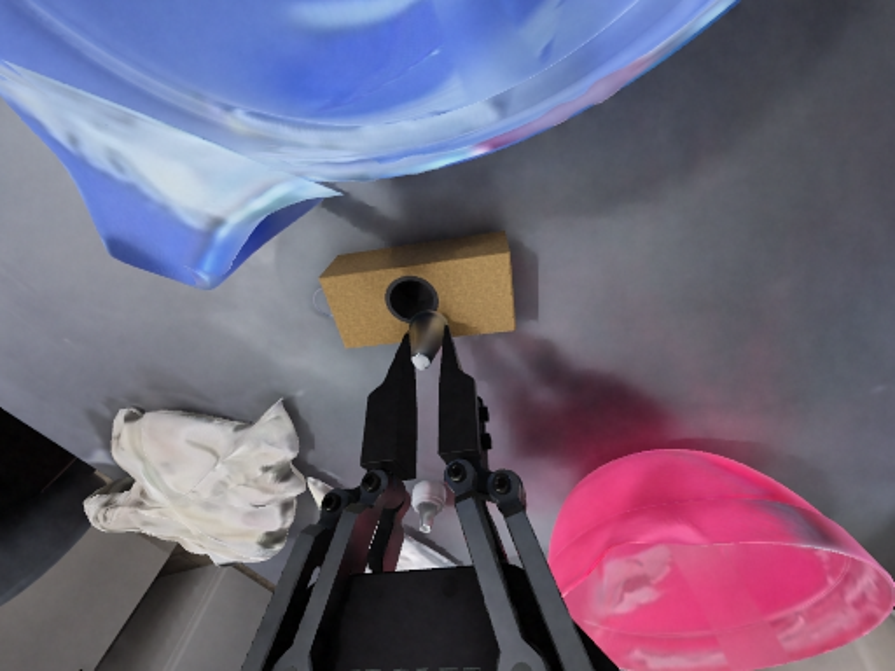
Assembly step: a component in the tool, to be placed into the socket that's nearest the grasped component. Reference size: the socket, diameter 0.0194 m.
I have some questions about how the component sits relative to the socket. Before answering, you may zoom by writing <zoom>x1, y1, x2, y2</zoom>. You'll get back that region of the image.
<zoom>330, 220, 510, 400</zoom>
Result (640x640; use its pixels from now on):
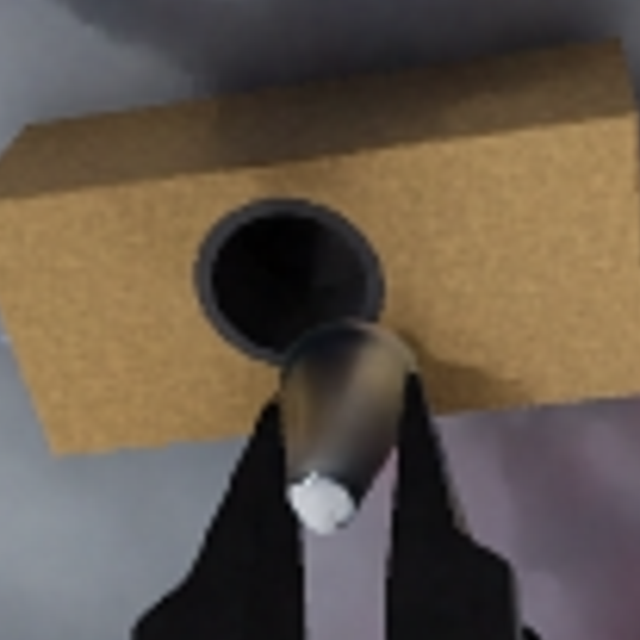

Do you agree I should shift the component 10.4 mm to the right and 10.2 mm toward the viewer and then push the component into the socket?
Not yet. That move goes the wrong way. Swing the component's back end 5° away from the viewer, pivoting on its leading end. Move the component 10.4 mm to the left and 10.2 mm toward the viewer. Then guide it straight in.
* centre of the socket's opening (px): (289, 286)
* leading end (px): (351, 383)
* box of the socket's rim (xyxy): [211, 214, 367, 353]
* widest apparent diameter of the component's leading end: 143 px
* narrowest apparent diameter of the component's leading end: 126 px
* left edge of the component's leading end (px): (281, 365)
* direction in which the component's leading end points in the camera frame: [0.07, -0.47, 0.88]
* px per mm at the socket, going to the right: 8.1
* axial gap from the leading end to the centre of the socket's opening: 2.4 mm
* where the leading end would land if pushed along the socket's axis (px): (353, 373)
